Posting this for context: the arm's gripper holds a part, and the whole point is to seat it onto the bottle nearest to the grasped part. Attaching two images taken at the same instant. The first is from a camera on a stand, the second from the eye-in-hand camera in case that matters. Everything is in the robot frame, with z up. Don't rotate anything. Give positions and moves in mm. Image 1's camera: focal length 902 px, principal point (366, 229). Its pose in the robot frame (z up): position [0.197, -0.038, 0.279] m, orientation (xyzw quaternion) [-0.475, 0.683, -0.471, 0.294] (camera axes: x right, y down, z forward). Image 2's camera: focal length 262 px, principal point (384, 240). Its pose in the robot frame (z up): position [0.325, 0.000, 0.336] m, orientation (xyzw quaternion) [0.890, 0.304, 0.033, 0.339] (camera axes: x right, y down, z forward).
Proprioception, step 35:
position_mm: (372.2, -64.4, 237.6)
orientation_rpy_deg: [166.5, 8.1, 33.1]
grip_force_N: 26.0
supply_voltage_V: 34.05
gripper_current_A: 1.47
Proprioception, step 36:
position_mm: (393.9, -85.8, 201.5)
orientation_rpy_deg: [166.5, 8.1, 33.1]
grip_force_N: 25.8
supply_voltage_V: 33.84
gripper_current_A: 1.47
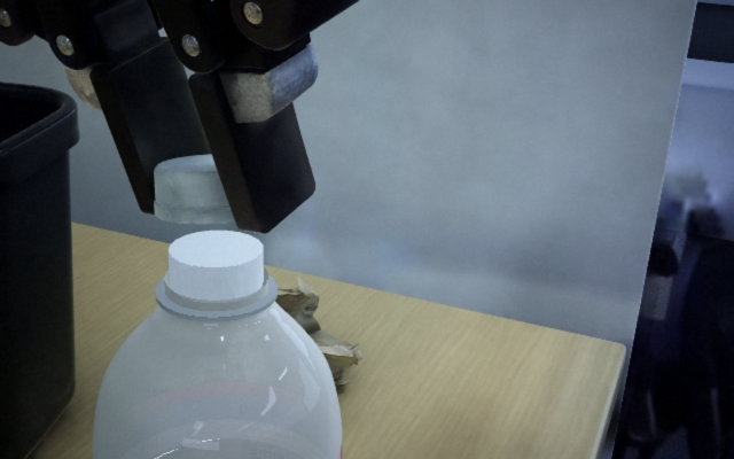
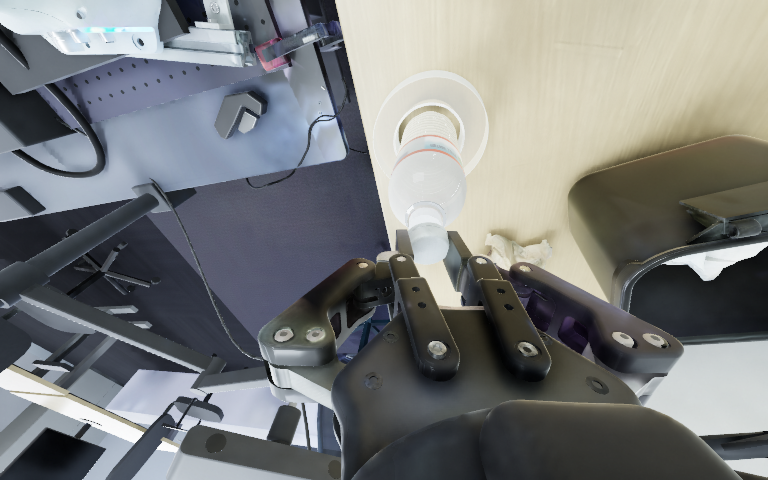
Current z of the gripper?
201.5 mm
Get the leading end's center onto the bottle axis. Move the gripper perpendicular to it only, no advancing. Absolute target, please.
(392.2, -85.3, 201.5)
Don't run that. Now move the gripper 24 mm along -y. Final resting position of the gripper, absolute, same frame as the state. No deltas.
(393.9, -109.8, 201.5)
